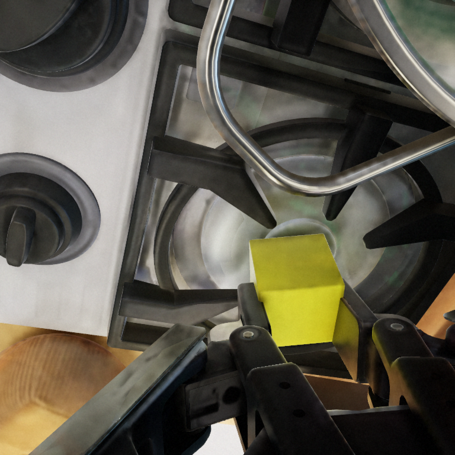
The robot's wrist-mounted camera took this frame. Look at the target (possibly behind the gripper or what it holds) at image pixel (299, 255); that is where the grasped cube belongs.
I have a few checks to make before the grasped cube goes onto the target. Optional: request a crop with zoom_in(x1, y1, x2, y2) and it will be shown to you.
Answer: zoom_in(180, 140, 370, 330)
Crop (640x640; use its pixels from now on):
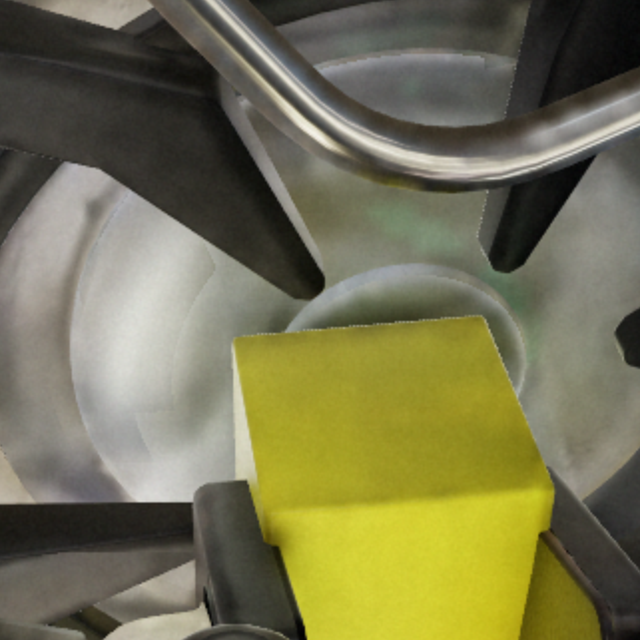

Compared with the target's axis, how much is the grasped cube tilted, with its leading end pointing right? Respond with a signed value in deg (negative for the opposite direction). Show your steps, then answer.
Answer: Leading end at x=354, y=419
20 mm back along its center line: x=387, y=539
If it were straight, that would be at x=387, y=535
The difference has a component of 1.2 px left
At about 9.18 px/mm, that's 1.2 / 9.18 = 0.1 mm
Its back end leans asin(0.1 / 20) = 0° that way
So: 0

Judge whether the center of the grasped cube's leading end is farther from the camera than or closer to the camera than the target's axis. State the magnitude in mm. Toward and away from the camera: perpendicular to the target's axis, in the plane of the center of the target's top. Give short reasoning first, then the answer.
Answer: Leading end at x=354, y=419, target at x=403, y=388
Gap along the axis ≈ 0.9 mm
Pushed straight on, it lands at x=353, y=414
Its miss has a component of 11.1 px farther from the camera
Scale that way ≈ 6.35 px/mm
Offset = 11.1 / 6.35 = 1.7 mm
So: Farther, 1.7 mm

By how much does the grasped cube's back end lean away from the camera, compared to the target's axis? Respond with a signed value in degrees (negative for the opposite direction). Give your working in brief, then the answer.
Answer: Leading end at x=354, y=419
20 mm back along its center line: x=387, y=539
If it were straight, that would be at x=387, y=535
The difference has a component of 3.6 px farther from the camera
At about 6.52 px/mm, that's 3.6 / 6.52 = 0.6 mm
Its back end leans asin(0.6 / 20) = 2° that way, so its leading end points closer to the camera
So: 2

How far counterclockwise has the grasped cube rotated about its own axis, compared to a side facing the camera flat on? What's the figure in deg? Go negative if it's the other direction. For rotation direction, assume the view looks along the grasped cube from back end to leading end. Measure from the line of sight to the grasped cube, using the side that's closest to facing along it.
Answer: -13

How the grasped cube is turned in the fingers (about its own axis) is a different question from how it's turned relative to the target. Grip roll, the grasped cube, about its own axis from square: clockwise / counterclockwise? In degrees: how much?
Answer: Counterclockwise, 3°
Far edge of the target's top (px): x=428, y=475
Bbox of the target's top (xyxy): [282, 287, 525, 480]
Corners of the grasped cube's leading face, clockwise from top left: x=231, y=334, x=484, y=312, x=466, y=495, x=236, y=516
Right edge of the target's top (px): x=524, y=353
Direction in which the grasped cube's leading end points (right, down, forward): [-0.07, -0.59, 0.80]
